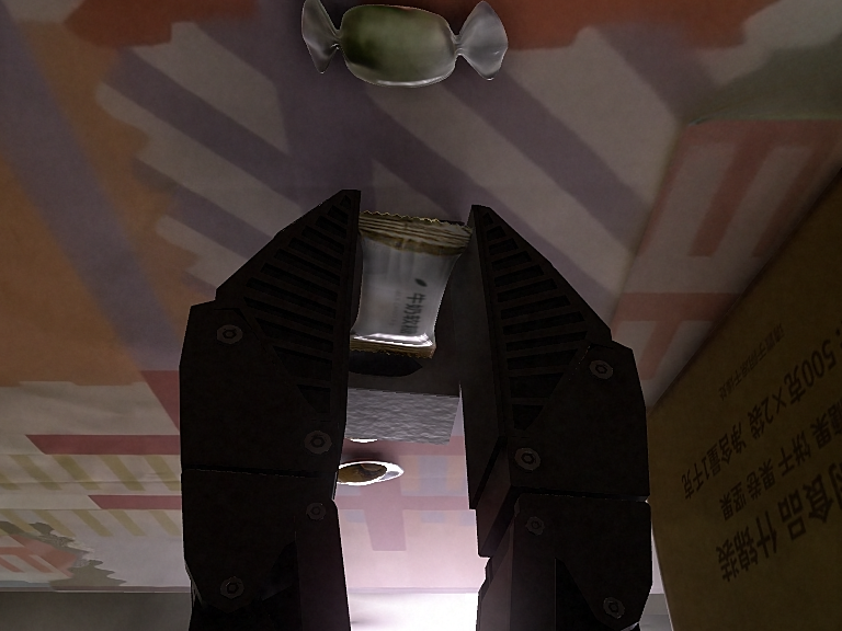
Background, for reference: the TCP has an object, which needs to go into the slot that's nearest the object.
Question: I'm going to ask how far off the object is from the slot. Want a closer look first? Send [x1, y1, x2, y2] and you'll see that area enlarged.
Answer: [190, 160, 470, 440]
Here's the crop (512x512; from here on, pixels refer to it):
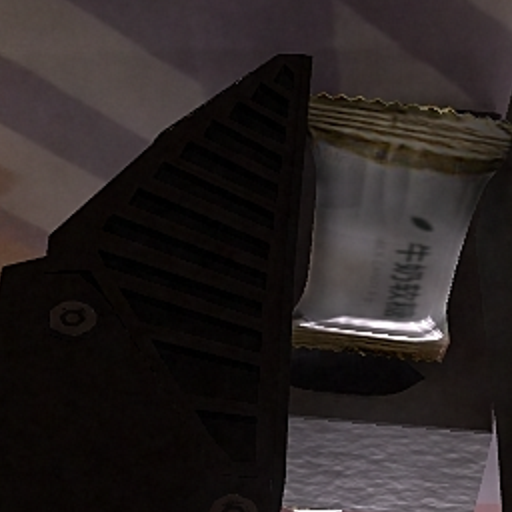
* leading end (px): x=362, y=353
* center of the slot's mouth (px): x=343, y=369
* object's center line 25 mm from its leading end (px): x=381, y=260
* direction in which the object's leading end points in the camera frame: [-0.14, 0.57, 0.81]
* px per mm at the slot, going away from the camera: 5.4
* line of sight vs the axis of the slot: 31°
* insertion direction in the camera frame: [-0.07, 0.56, 0.82]
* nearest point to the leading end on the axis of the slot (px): x=343, y=362
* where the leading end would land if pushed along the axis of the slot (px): x=362, y=360
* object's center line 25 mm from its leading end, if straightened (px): x=368, y=262
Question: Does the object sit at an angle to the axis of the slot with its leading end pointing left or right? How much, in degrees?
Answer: 4° left
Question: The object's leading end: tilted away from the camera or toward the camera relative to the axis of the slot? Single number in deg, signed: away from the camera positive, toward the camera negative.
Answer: -1
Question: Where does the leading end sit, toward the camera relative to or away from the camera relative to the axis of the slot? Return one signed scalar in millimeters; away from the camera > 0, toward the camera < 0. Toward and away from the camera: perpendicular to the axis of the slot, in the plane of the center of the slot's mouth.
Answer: 1.9
